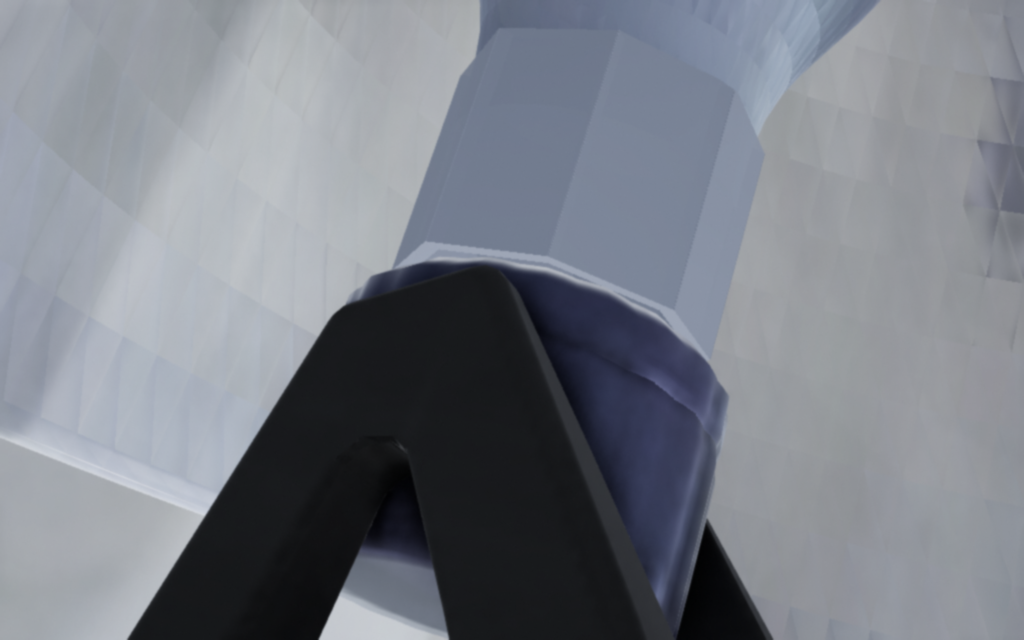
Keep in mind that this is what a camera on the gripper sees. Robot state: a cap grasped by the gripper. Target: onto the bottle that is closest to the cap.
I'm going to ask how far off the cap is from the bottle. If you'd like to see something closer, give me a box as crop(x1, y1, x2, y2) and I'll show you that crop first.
crop(270, 80, 830, 640)
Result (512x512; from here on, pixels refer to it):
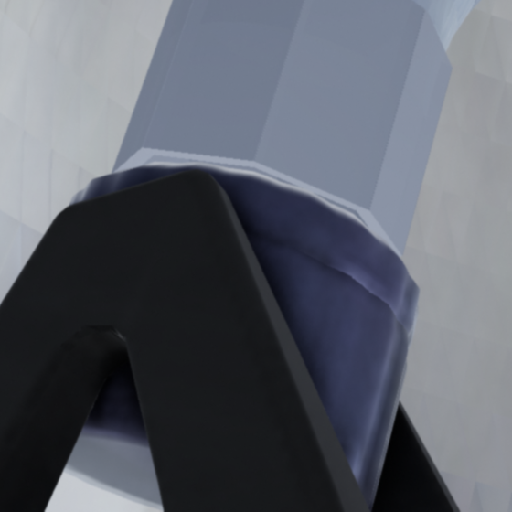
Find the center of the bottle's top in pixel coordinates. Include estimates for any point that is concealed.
(255, 215)
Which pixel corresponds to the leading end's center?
(247, 245)
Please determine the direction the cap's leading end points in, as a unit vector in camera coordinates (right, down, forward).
[0.28, -0.86, 0.42]
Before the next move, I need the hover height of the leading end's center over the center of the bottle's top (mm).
3.2 mm
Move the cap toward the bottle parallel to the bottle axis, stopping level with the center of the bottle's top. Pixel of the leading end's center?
(256, 215)
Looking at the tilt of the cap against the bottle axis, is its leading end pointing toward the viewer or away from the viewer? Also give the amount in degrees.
away, 9°
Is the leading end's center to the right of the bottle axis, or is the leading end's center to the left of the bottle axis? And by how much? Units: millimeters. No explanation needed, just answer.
right, 0.1 mm
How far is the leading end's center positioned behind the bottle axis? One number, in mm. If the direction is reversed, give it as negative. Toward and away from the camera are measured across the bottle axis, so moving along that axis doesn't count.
0.2
